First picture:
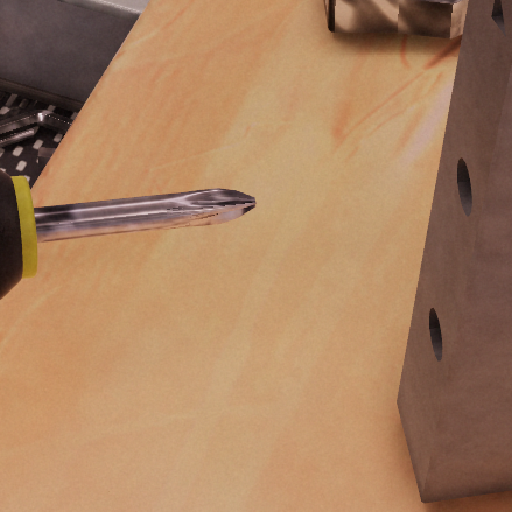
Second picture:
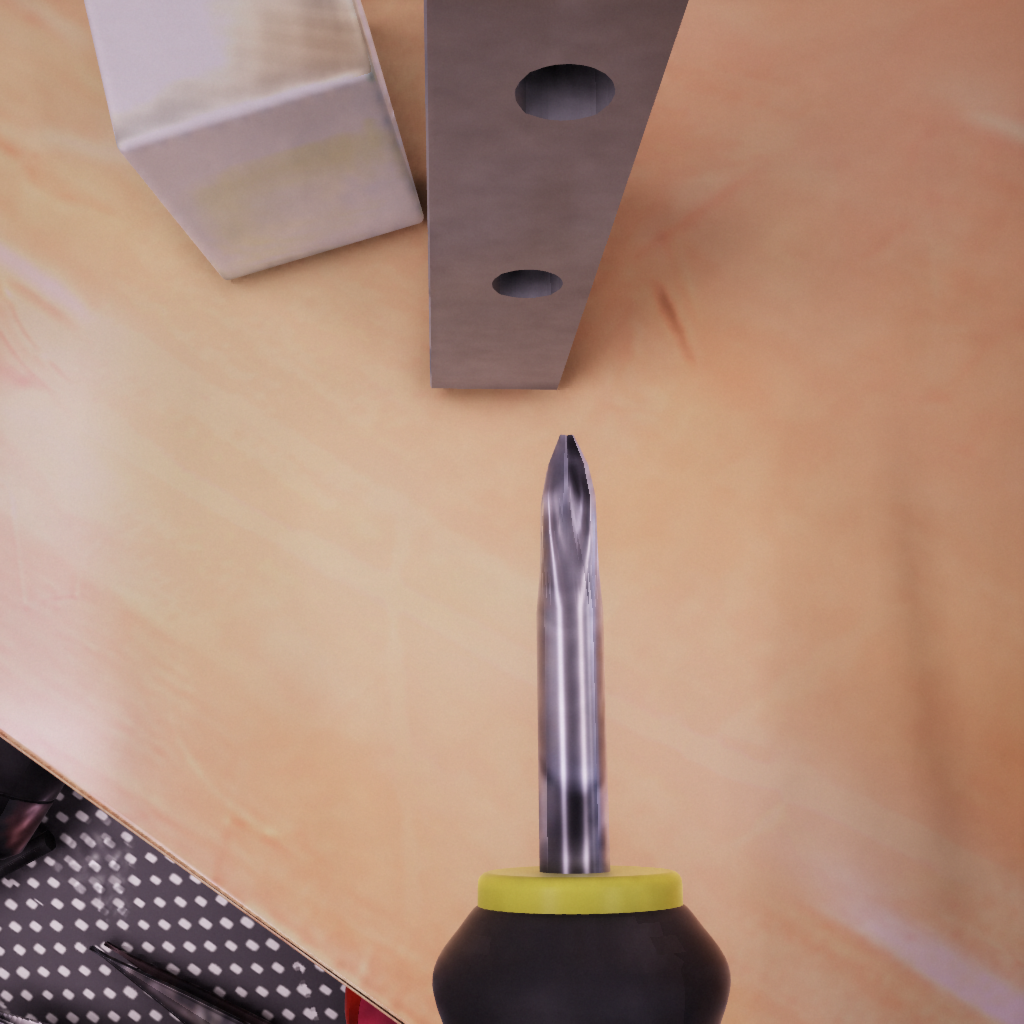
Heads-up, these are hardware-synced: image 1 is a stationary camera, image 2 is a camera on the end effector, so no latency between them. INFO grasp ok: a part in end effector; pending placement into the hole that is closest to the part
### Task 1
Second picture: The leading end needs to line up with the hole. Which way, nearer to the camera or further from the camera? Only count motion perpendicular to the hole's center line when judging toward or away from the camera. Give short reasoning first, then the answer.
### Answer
The second picture: leading end at (566,436), hole at (564,94)
The first picture: leading end at (255,202), hole at (464,187)
Let g be the gap along the axis, d the offset away from the second picture's camera, and s the offset to the right in the second picture
s ≈ -0.4 mm
In the second picture it looks 28.9 mm out along the axis: 0.85 g + 0.53 d = 28.9
In the first picture it looks -2.0 mm across the axis (down is positive): 0.64 d + 0.76 s = -2.0
Solving: g = 35.7 mm, d = -2.6 mm
So: Further
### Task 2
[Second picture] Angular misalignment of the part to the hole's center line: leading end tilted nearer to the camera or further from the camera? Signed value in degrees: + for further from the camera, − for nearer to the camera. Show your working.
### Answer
If it were straight, the part would be seen about 75° from end-on
It's seen about 72° from end-on
Its rear end leans 75 - 72 = 3° nearer to the camera, so its leading end points further from the camera
So: 3
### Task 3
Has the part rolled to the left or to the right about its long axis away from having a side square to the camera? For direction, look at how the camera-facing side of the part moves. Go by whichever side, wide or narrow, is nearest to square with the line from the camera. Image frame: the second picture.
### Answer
Right
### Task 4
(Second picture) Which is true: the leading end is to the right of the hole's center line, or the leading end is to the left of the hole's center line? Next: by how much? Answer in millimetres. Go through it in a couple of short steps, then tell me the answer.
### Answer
Leading end at (566,436), hole at (564,94)
Gap along the axis ≈ 35.6 mm
Pushed straight in, it lands at (559,78)
Its miss has a component of 4.0 px to the left
Scale that way ≈ 10.3 px/mm
Offset = 4.0 / 10.3 = 0.4 mm
So: Left, 0.4 mm
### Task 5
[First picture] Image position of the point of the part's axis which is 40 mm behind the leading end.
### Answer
(14,227)
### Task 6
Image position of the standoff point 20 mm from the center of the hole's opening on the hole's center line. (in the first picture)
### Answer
(347,202)
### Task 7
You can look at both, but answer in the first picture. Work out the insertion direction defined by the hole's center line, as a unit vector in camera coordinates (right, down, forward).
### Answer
[0.98, -0.13, 0.14]
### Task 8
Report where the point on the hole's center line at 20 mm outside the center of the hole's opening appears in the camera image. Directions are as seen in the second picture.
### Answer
(567,284)
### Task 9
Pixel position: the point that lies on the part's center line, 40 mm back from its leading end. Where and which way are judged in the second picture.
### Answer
(574,906)
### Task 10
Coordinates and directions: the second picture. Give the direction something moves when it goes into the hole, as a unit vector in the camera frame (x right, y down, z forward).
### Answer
[-0.01, -0.98, 0.20]
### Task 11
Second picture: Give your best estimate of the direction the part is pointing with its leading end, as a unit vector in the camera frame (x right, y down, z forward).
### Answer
[-0.01, -0.97, 0.24]
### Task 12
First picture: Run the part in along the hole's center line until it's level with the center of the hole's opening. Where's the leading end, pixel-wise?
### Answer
(465,174)
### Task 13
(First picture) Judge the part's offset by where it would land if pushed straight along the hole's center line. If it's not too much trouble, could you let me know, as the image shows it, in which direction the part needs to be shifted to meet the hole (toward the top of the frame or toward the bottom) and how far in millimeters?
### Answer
Toward the bottom of the frame, 2.0 mm
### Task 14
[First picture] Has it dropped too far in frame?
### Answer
No
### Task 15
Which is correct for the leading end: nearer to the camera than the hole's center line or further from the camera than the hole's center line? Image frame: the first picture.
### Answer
Nearer
